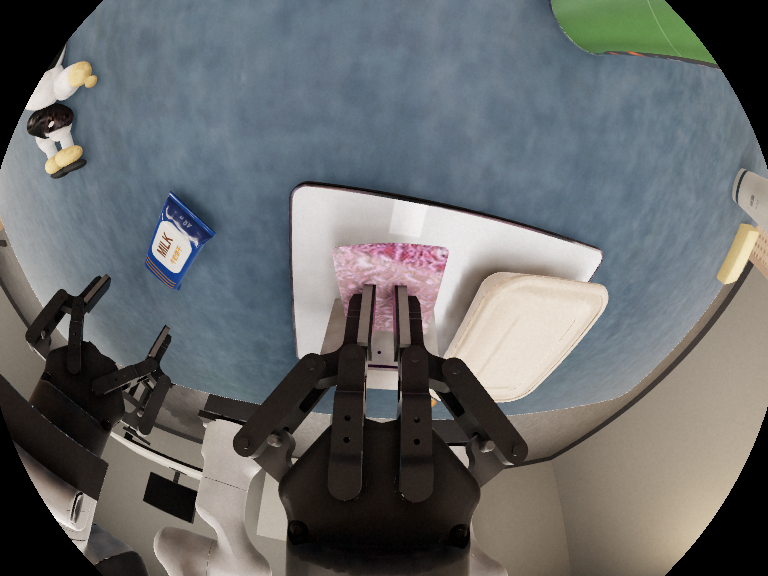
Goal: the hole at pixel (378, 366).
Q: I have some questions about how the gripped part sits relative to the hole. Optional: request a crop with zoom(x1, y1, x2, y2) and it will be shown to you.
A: zoom(270, 170, 540, 440)
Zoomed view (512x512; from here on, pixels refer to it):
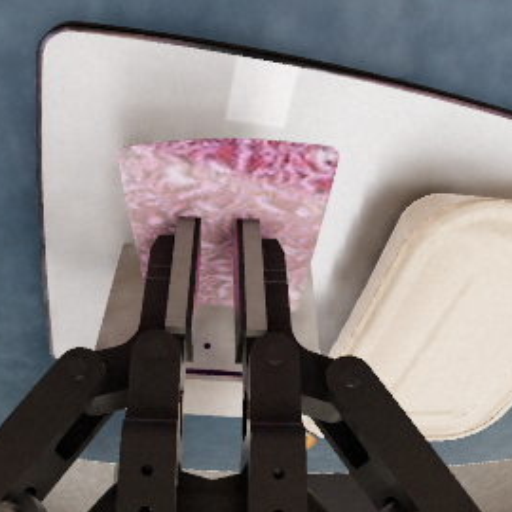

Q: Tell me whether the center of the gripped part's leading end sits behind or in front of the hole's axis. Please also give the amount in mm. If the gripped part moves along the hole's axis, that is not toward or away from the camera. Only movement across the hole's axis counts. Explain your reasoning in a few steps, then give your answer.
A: Leading end at (223, 306), hole at (204, 372)
Gap along the axis ≈ 21.1 mm
Pushed straight in, it lands at (221, 339)
Its miss has a component of 32.5 px away from the viewer
Scale that way ≈ 2.0 px/mm
Offset = 32.5 / 2.0 = 16.2 mm
Final answer: 16.2 mm behind

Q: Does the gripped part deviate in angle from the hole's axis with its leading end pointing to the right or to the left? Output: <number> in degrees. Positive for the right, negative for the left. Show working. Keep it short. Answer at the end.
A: Leading end at (223, 306)
50 mm back along its center line: (226, 230)
If it were straight, that would be at (226, 203)
The difference has a component of 0.7 px to the left
At about 3.21 px/mm, that's 0.7 / 3.21 = 0.2 mm
Its back end leans asin(0.2 / 50) = 0° that way
Final answer: 0

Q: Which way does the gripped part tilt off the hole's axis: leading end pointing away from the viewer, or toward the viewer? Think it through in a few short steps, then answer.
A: If it were straight, the gripped part would be seen about 41° from end-on
It's seen about 28° from end-on
Its back end leans 41 - 28 = 13° toward the viewer, so its leading end points away from the viewer
Final answer: away
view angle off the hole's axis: 34°
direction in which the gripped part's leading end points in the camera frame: [-0.01, 0.60, 0.80]
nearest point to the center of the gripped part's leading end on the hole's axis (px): (204, 339)
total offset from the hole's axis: 17.5 mm
